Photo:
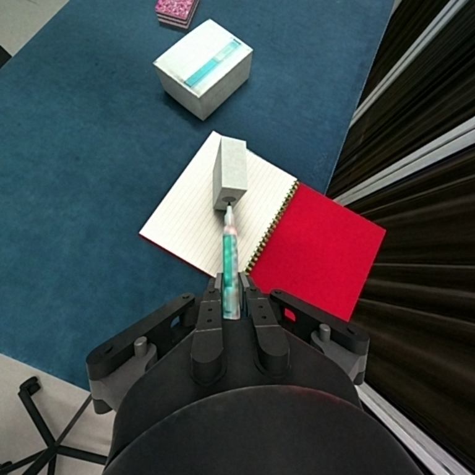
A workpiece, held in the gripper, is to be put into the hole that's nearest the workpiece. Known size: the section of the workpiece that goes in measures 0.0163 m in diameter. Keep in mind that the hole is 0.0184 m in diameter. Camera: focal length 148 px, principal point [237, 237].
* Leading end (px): [229, 202]
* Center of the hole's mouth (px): [228, 199]
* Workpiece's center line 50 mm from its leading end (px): [230, 242]
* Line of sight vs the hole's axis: 66°
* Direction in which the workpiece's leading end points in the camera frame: [-0.03, -0.98, 0.21]
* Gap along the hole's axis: 6.9 mm
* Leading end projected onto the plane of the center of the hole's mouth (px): [229, 196]
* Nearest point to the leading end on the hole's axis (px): [229, 204]

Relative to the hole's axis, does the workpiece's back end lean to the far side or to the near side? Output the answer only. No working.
Near side

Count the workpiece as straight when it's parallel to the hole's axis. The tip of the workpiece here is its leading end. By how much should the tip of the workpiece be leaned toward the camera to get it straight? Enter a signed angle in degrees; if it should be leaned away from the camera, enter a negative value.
3°

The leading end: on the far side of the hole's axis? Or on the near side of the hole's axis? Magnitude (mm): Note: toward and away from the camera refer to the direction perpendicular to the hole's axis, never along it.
Can't tell exactly from this view: somewhere between 12.0 mm to the near side and 1.0 mm to the far side. A closer look or another angle would help.
